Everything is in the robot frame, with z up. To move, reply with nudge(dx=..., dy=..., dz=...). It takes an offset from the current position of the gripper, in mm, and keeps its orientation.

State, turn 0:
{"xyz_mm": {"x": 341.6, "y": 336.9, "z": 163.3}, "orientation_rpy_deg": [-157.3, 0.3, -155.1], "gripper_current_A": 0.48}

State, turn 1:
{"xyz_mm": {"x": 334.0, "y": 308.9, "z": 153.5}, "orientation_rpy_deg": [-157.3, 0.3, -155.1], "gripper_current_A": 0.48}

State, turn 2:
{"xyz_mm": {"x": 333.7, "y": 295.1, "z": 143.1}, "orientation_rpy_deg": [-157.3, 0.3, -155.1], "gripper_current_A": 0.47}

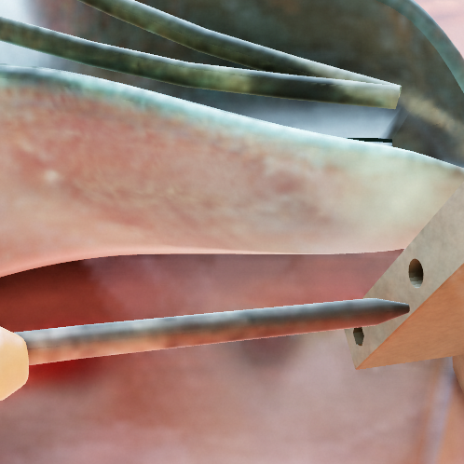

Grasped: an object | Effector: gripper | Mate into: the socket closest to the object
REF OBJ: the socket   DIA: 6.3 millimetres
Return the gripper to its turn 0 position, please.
nudge(dx=7.9, dy=41.8, dz=20.2)
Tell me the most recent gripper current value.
0.47 A
